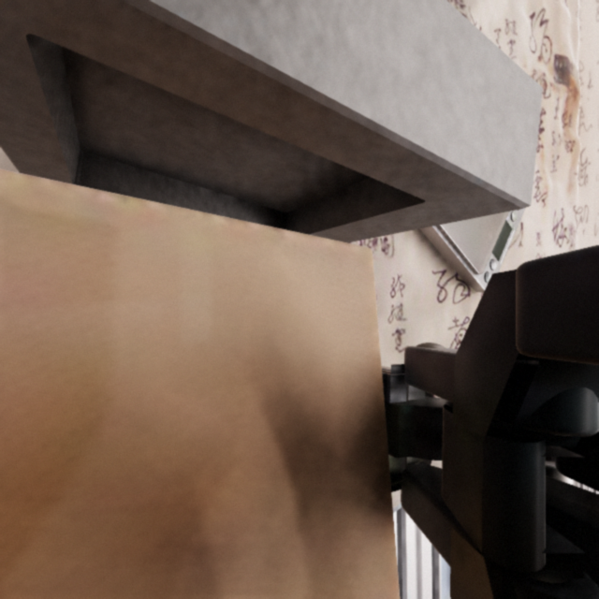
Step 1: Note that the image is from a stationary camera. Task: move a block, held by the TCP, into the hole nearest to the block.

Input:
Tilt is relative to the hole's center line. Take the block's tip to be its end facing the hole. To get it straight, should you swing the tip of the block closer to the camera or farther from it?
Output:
closer

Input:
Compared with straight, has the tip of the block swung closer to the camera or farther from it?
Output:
farther

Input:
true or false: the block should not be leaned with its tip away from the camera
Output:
true

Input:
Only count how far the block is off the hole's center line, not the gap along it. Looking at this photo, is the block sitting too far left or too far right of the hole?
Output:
It's sitting too far left.

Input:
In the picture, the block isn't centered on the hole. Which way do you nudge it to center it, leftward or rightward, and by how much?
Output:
Rightward, 8.4 mm

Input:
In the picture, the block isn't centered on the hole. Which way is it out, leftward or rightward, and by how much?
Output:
Leftward, 8.4 mm

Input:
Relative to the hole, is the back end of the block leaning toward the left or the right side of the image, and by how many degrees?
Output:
Toward the right side, 6 degrees

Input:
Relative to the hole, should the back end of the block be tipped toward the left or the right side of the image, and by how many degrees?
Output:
Toward the left side, 6 degrees
